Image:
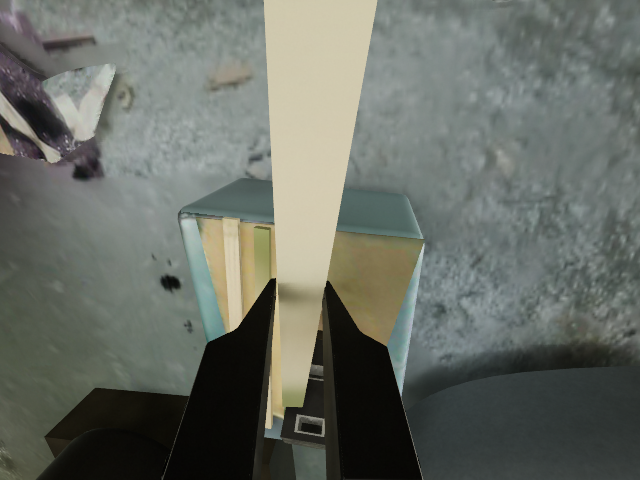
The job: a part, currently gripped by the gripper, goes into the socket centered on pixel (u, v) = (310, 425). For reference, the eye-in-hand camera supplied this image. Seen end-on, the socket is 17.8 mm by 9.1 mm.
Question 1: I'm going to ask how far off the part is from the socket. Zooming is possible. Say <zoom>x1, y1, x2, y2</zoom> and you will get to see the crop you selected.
<zoom>240, 340, 340, 440</zoom>
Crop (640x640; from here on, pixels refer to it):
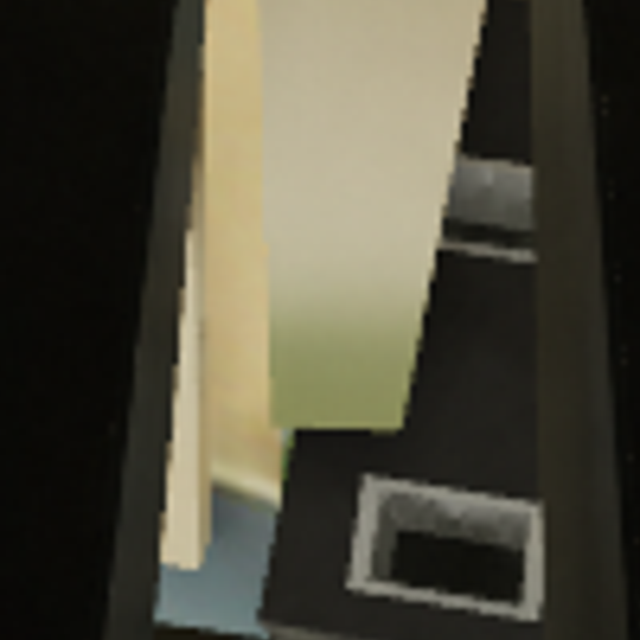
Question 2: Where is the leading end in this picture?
[336, 400]
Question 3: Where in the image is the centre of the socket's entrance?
[449, 547]
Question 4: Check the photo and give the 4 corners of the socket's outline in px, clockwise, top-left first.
[380, 489], [533, 514], [521, 607], [364, 579]
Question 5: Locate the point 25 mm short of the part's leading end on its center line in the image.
[340, 344]
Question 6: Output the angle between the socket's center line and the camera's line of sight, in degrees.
10
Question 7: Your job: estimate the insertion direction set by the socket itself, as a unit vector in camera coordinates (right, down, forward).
[0.04, 0.64, 0.77]
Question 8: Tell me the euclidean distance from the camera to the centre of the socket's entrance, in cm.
26.4 cm
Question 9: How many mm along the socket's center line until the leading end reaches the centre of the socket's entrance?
Unclear when looking along the axis: probably 0 to 20 mm. A look from the side would help.
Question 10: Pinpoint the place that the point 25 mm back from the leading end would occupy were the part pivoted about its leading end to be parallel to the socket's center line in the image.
[311, 341]
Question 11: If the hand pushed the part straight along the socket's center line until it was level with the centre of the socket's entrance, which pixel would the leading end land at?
[345, 422]
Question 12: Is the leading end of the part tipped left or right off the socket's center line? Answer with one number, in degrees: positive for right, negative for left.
-7
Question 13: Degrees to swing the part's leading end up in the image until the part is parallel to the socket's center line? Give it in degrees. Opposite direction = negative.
-1
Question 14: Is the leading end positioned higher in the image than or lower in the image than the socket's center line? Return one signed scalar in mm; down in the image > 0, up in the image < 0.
-12.8
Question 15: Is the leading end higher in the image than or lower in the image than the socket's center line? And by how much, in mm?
12.8 mm higher
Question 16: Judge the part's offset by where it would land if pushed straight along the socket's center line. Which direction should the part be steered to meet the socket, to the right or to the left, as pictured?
It should be steered to the right.
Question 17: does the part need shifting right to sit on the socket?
yes
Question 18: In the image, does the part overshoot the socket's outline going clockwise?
No.
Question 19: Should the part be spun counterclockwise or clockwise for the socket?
Clockwise
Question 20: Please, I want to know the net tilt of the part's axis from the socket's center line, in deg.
7
